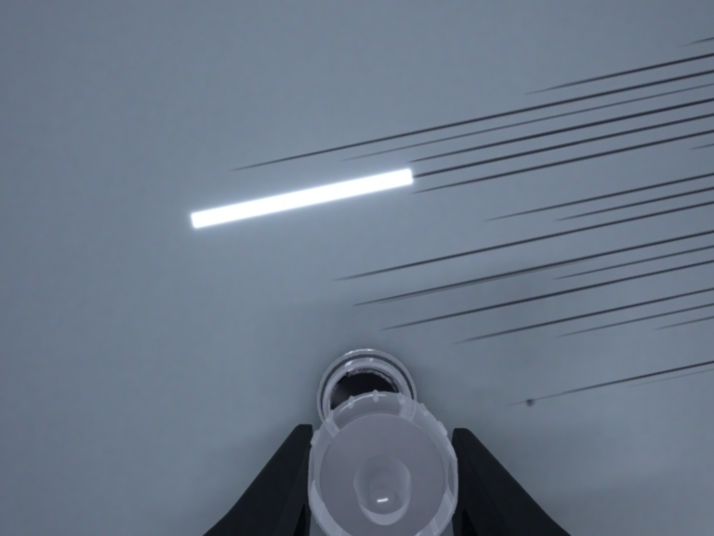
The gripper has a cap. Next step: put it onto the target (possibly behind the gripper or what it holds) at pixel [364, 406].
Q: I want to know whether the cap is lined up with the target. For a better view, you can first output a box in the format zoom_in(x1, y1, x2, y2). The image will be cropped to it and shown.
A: zoom_in(250, 246, 540, 536)
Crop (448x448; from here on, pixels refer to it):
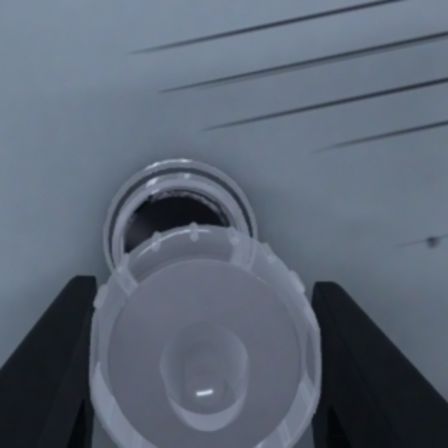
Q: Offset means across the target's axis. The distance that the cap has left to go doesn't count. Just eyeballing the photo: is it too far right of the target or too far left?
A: It's too far right.
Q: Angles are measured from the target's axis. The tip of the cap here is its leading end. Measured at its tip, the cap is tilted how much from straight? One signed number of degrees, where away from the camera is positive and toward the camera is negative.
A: +6°
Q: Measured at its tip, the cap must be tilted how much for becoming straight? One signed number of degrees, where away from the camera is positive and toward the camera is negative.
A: -6°
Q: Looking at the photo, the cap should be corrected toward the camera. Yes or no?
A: Yes
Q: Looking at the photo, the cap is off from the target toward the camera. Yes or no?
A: No
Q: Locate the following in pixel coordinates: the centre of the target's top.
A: (177,248)
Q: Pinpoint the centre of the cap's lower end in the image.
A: (202,334)
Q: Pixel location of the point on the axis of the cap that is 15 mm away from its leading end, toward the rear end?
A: (205,374)
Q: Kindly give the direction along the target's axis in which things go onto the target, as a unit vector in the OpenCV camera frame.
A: [-0.01, -0.03, 1.00]
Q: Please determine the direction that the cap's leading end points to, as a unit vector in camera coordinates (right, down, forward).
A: [0.02, 0.07, 1.00]
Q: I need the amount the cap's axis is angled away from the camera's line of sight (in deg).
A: 17°
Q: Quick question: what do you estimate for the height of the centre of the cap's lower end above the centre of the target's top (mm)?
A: 35.5 mm
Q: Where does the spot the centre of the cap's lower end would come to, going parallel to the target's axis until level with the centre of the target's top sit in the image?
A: (191,255)
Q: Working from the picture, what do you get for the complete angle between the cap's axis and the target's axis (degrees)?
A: 6°
